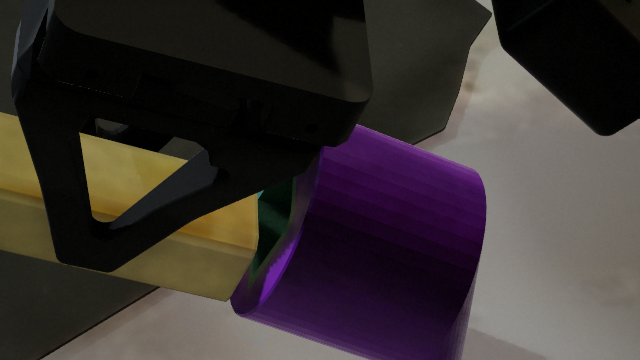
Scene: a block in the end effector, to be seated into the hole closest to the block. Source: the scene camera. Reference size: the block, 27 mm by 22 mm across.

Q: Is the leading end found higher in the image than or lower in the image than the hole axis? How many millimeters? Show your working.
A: Leading end at (243, 236), hole at (273, 210)
Gap along the axis ≈ 4.3 mm
Pushed straight in, it lands at (258, 242)
Its miss has a component of 34.5 px down in the image
Scale that way ≈ 3.87 px/mm
Offset = 34.5 / 3.87 = 8.9 mm
Answer: lower, 8.9 mm

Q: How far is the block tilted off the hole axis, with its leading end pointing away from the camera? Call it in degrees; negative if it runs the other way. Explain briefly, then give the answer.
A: Leading end at (243, 236)
50 mm back along its center line: (56, 190)
If it were straight, that would be at (60, 172)
The difference has a component of 0.7 px closer to the camera
At about 0.6 px/mm, that's 0.7 / 0.6 = 1.2 mm
Its rear end leans asin(1.2 / 50) = 1° that way, so its leading end points farther from the camera
Answer: +1

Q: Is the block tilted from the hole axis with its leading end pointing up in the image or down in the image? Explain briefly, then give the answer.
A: Leading end at (243, 236)
50 mm back along its center line: (56, 190)
If it were straight, that would be at (60, 172)
The difference has a component of 18.7 px down in the image
At about 4.02 px/mm, that's 18.7 / 4.02 = 4.7 mm
Its rear end leans asin(4.7 / 50) = 5° that way, so its leading end points up in the image
Answer: up

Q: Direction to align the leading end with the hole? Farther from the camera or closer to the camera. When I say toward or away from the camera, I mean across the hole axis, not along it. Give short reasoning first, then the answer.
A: Leading end at (243, 236), hole at (273, 210)
Gap along the axis ≈ 4.3 mm
Pushed straight in, it lands at (258, 242)
Its miss has a component of 3.4 px farther from the camera
Scale that way ≈ 1.06 px/mm
Offset = 3.4 / 1.06 = 3.2 mm
Answer: closer
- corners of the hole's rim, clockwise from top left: (294, 144), (290, 222), (251, 277), (257, 199)
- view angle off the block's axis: 74°
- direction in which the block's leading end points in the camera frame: [0.92, 0.24, 0.32]
